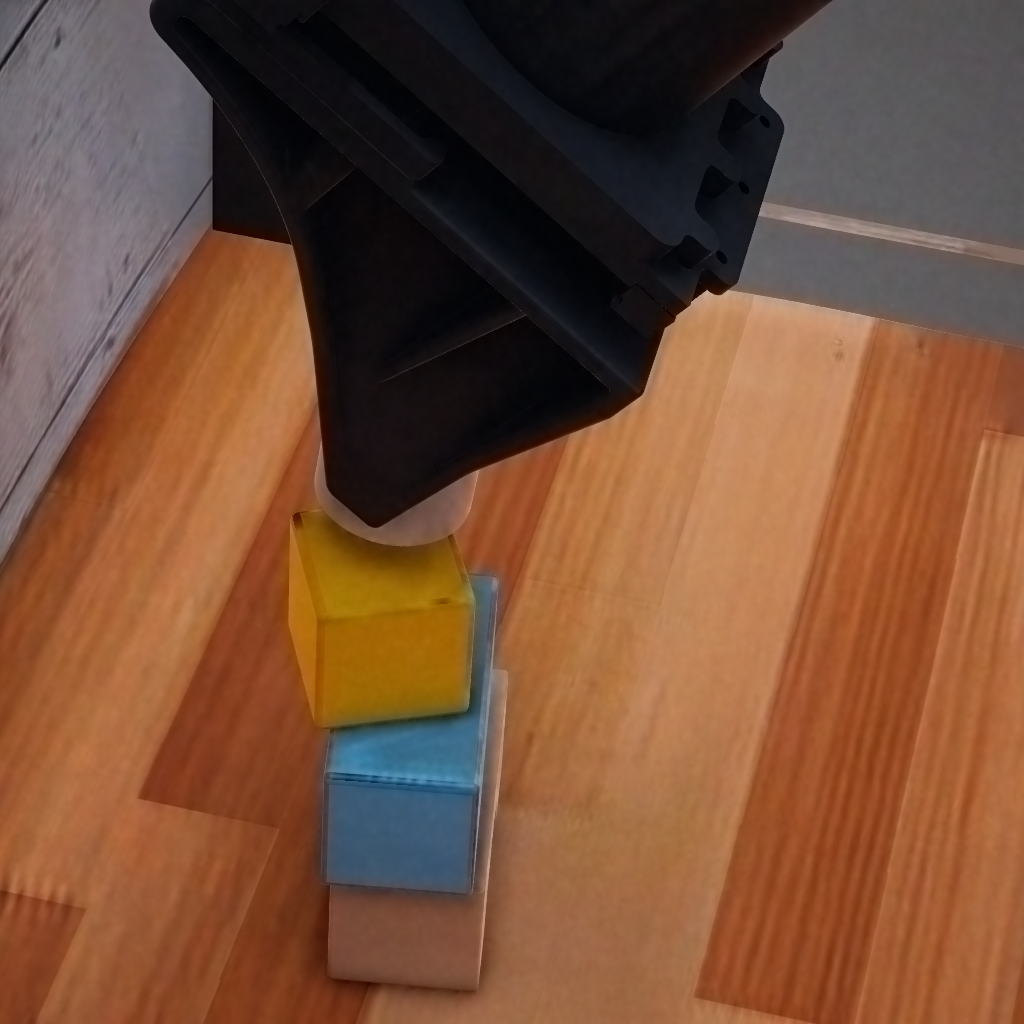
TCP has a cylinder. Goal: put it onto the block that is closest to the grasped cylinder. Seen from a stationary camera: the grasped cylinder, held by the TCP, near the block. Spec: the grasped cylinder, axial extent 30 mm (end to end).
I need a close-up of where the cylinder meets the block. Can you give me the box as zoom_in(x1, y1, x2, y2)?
zoom_in(210, 310, 590, 690)
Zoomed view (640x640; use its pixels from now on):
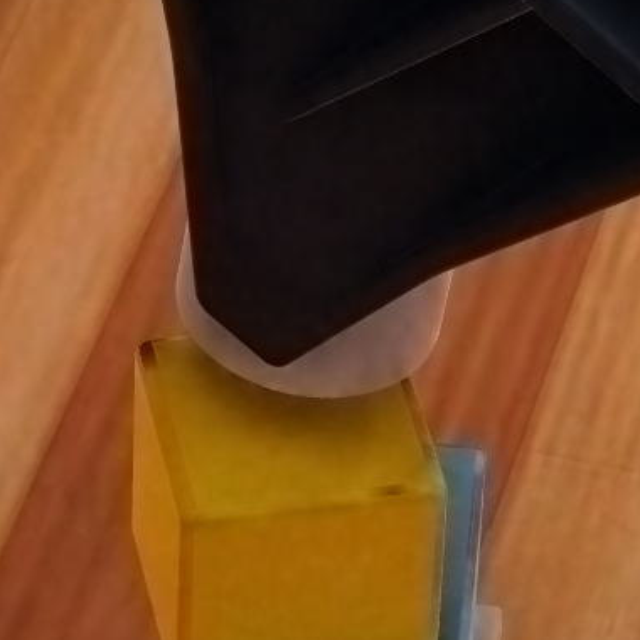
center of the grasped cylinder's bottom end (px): (307, 309)
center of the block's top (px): (290, 410)
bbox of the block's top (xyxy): [133, 308, 450, 517]
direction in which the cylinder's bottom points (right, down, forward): [-0.17, 0.73, 0.67]
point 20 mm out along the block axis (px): (295, 271)
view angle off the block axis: 48 deg
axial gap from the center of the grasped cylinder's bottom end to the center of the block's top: 10 mm
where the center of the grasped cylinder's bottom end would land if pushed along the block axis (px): (304, 376)

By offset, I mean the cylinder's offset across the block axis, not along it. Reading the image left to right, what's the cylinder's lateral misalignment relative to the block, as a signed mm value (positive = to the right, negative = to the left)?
+1 mm

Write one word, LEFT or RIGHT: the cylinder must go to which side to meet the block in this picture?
LEFT

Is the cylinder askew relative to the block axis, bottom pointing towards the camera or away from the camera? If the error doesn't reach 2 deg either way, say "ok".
ok

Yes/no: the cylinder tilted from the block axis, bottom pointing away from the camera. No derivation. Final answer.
yes

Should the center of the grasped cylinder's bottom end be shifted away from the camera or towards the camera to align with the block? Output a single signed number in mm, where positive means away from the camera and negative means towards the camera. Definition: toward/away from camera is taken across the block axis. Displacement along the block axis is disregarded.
-6

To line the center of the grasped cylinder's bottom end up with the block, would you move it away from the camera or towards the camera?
towards

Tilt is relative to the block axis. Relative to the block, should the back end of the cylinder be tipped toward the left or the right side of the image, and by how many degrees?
Toward the left side, 6 degrees
